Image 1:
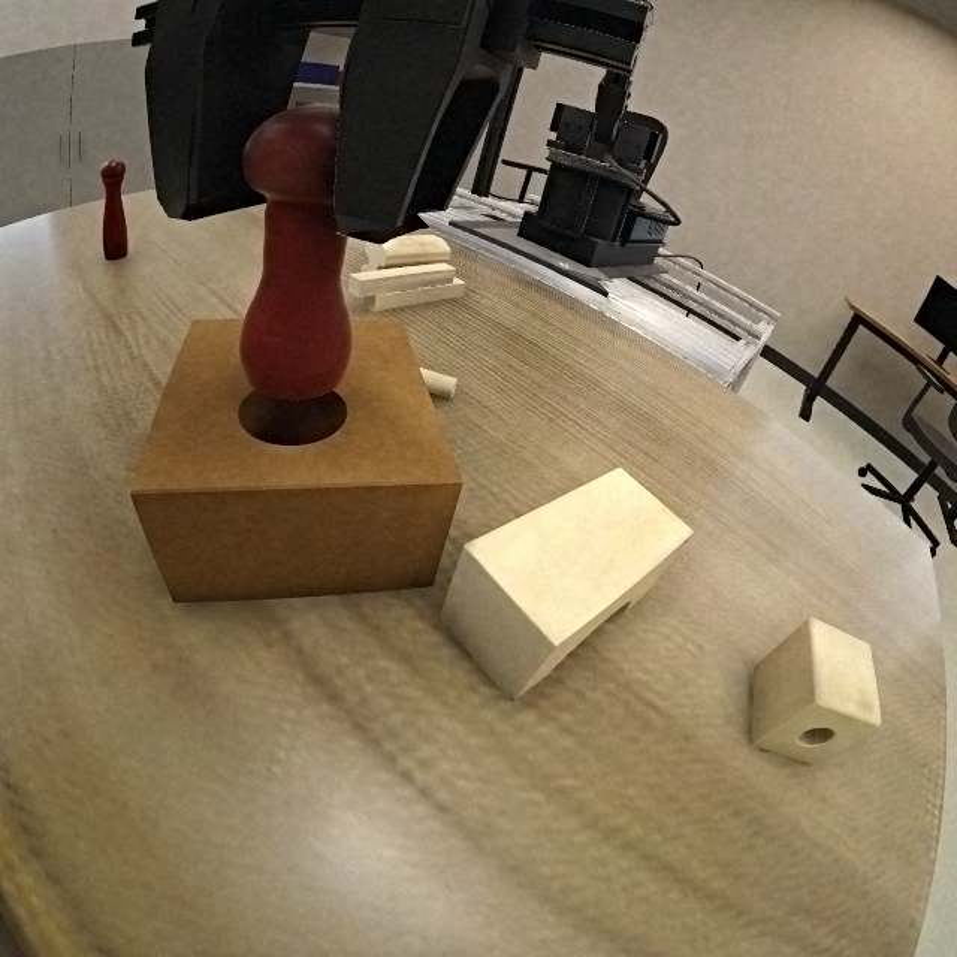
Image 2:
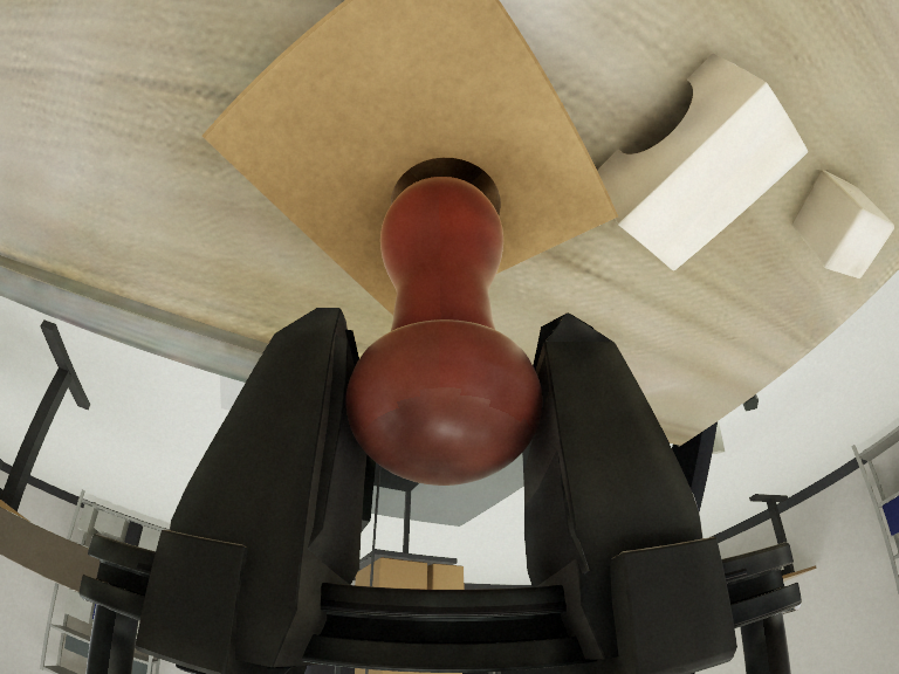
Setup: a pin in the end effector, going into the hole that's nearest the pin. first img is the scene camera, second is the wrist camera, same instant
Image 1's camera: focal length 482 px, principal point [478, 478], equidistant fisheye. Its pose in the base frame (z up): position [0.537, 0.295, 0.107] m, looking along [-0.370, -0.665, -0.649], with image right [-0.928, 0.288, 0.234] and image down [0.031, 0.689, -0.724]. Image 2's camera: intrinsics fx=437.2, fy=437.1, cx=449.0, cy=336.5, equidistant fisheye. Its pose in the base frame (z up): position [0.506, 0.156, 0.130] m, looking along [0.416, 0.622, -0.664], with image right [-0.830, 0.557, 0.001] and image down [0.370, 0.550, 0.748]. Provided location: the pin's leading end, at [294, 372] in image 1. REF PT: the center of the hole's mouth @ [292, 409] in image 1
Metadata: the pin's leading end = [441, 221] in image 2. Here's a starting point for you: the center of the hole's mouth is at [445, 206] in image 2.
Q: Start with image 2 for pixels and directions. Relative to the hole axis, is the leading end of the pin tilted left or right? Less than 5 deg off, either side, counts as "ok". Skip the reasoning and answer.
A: ok
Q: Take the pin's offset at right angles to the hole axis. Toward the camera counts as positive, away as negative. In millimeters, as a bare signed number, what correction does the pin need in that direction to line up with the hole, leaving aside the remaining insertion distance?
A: -1.7
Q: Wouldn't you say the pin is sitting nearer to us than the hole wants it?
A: Yes
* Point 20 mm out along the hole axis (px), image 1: [294, 333]
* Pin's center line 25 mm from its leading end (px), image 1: [302, 267]
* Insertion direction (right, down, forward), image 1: [-0.23, 0.72, 0.65]
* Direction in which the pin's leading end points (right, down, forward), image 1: [-0.26, 0.72, 0.64]
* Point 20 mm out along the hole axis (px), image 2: [445, 258]
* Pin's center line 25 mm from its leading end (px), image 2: [442, 298]
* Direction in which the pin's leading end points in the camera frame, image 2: [-0.02, -0.74, 0.67]
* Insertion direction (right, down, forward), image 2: [0.00, -0.75, 0.66]
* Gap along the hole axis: 9.1 mm
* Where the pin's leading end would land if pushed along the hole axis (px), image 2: [442, 200]
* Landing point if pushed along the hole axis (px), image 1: [293, 405]
